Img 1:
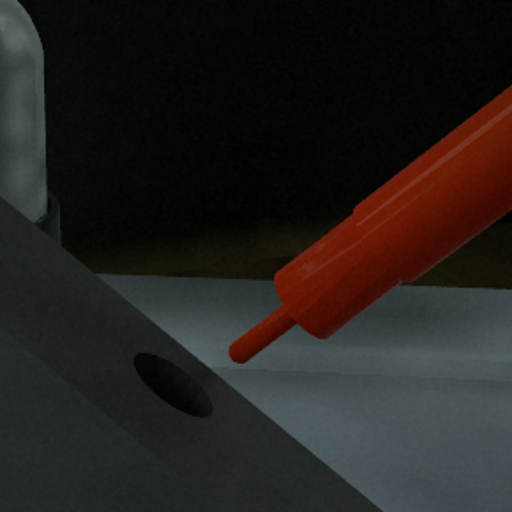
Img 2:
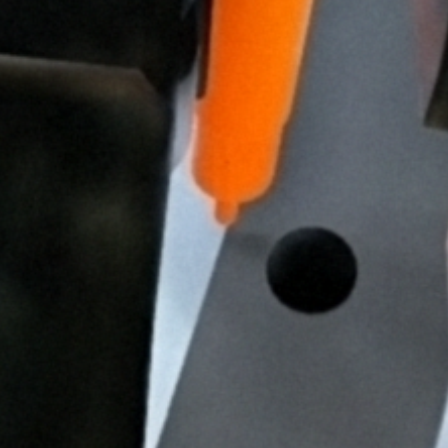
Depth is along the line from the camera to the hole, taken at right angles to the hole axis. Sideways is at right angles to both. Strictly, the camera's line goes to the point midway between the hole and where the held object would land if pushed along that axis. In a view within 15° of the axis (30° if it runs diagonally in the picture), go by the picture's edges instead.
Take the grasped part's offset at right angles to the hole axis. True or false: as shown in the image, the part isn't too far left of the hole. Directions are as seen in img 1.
True

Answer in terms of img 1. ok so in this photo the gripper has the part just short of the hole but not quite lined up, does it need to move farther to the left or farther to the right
farther to the left

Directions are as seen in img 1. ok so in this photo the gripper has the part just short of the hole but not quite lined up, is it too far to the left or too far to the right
too far to the right

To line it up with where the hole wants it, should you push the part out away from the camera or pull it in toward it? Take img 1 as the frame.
Pull in

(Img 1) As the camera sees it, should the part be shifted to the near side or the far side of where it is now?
the near side

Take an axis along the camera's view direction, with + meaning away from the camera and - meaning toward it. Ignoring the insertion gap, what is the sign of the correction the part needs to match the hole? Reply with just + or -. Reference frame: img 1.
-

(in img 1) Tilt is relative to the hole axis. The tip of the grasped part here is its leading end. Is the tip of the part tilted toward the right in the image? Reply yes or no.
no

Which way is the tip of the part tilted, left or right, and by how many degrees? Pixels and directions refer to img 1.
Left, 14 degrees

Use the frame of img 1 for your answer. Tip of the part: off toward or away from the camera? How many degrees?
Away, 5°

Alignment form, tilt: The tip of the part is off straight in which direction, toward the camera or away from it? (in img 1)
The tip is off straight by 5° away from the camera.

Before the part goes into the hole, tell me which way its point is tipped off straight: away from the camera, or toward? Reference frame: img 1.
Away
